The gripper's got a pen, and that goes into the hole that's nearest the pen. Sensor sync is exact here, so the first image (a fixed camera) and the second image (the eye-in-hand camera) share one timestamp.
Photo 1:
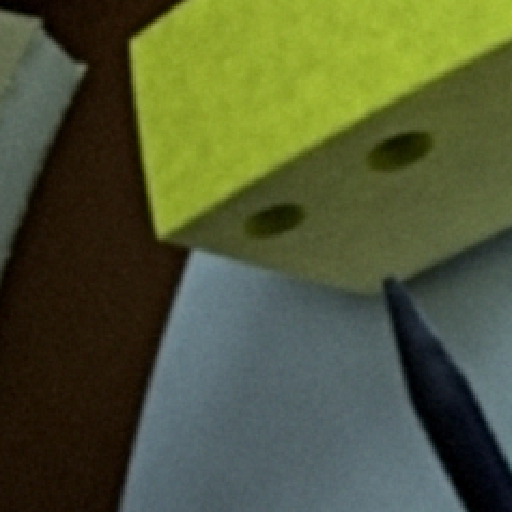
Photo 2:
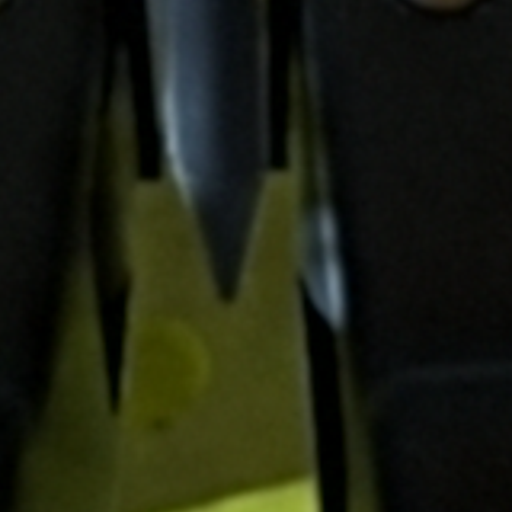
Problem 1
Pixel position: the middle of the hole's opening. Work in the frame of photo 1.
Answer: (400, 152)

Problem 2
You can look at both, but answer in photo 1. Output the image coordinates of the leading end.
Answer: (387, 277)

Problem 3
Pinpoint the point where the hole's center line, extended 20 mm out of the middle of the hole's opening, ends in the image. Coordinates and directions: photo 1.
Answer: (443, 261)

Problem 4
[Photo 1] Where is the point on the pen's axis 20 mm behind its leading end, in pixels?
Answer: (441, 396)

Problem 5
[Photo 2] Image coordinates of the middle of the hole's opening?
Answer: (150, 369)

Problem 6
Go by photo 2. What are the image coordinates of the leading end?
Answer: (228, 293)

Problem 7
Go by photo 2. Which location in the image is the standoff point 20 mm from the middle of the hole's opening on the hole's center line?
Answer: (139, 277)

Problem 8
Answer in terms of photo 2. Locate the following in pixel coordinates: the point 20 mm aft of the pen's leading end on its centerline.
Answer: (224, 140)

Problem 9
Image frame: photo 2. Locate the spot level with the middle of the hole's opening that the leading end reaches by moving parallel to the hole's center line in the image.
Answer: (230, 381)

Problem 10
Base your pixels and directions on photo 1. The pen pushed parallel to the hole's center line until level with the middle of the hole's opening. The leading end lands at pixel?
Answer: (349, 168)

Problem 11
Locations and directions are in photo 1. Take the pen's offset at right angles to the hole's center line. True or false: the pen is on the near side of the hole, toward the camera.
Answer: True

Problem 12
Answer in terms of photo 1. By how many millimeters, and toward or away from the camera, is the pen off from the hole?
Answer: 0.8 mm toward the camera.

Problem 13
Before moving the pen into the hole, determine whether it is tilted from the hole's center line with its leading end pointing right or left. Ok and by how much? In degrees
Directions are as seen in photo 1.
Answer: 1° left

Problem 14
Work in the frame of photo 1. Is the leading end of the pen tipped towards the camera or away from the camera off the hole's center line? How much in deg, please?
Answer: 14° towards

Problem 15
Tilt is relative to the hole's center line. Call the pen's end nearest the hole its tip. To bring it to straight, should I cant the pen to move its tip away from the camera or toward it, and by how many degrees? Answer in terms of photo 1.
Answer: Tip away from the camera, 14°

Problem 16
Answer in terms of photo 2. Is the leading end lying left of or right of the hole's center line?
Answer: Right

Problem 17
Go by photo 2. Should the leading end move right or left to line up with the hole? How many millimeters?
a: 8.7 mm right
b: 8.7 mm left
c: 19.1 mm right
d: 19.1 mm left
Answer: b
